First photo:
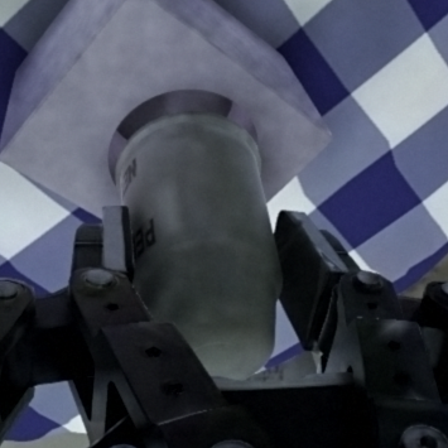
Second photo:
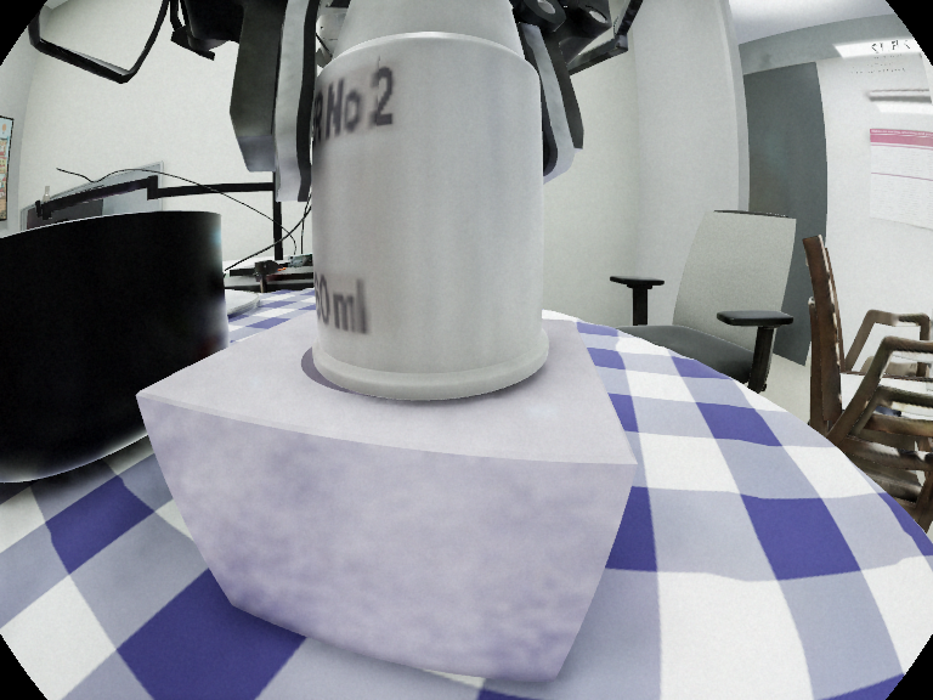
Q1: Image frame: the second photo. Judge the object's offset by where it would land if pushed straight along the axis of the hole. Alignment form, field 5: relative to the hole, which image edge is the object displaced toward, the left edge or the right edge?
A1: Right edge
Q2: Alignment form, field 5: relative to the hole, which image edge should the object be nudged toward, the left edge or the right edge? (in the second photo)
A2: Left edge
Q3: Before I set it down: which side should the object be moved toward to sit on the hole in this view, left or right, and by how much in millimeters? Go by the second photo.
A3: Left, 2.7 millimeters
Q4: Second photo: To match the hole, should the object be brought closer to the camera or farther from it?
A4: Farther
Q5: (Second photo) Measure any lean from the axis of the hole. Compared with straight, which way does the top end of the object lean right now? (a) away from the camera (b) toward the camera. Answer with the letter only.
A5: b
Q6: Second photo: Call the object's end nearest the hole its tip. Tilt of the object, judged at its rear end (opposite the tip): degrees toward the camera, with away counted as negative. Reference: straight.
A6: 3°
